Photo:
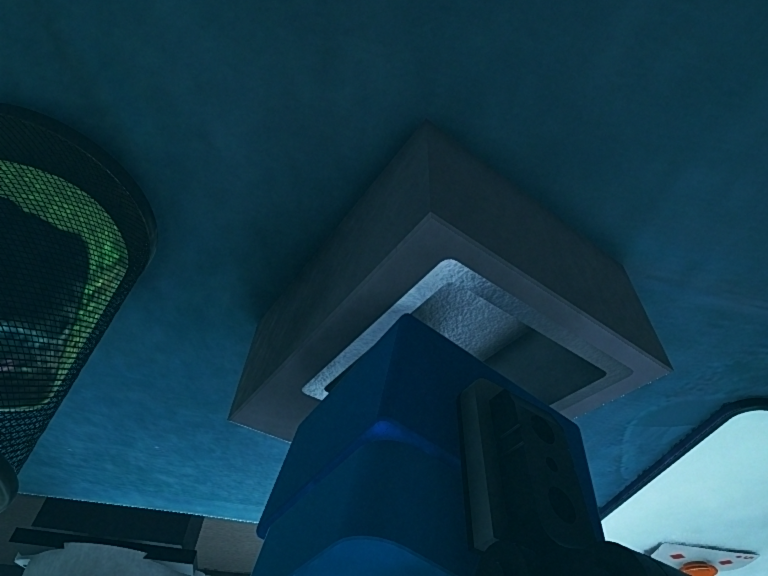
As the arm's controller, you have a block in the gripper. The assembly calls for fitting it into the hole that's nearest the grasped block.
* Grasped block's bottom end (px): x=429, y=424
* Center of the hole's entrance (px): x=459, y=382
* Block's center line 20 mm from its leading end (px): x=423, y=480
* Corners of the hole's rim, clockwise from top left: x=321, y=389, x=450, y=279, x=609, y=374, x=465, y=449
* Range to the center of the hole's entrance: 16.1 cm
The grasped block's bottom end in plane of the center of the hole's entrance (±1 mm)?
No
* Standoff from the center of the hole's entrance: 15.6 mm
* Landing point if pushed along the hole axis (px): x=428, y=382
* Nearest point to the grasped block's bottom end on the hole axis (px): x=462, y=424
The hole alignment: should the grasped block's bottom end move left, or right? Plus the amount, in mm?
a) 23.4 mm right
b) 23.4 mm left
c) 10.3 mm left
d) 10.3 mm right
d
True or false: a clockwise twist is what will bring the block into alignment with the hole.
True
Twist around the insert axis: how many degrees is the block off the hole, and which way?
3°, counterclockwise
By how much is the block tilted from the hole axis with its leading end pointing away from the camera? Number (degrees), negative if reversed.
12
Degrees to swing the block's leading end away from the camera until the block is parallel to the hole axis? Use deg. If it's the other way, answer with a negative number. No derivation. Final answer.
-12
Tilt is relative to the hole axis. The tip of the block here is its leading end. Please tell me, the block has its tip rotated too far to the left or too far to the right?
Too far to the right.
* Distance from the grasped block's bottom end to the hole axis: 10.4 mm
